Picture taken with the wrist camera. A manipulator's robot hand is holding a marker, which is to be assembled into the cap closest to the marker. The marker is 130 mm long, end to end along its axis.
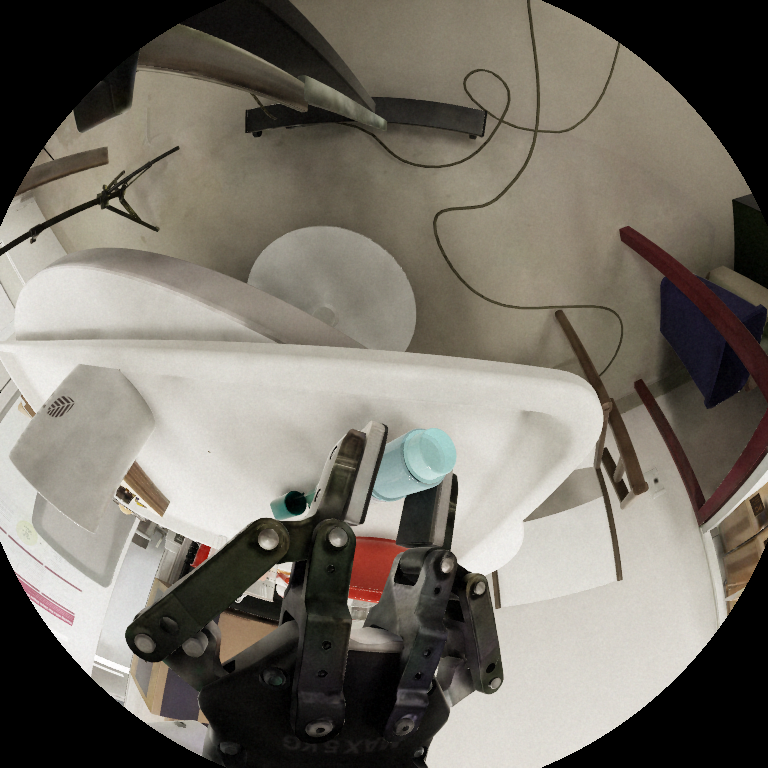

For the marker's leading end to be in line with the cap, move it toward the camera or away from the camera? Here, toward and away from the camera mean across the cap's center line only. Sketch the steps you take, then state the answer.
Leading end at (314, 500), cap at (295, 503)
Gap along the axis ≈ 9.9 mm
Pushed straight in, it lands at (308, 503)
Its miss has a component of 11.0 px away from the camera
Scale that way ≈ 1.19 px/mm
Offset = 11.0 / 1.19 = 9.2 mm
Final answer: Toward

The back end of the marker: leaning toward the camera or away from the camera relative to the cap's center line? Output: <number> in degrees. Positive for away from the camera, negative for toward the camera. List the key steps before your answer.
If it were straight, the marker would be seen about 33° from end-on
It's seen about 18° from end-on
Its back end leans 33 - 18 = 15° toward the camera, so its leading end points away from the camera
Final answer: -15

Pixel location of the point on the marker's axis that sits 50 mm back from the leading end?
(341, 490)

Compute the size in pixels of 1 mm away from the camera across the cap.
1.2

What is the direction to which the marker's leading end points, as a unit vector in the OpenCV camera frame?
[-0.50, 0.46, 0.73]

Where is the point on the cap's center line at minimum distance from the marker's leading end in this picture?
(302, 500)
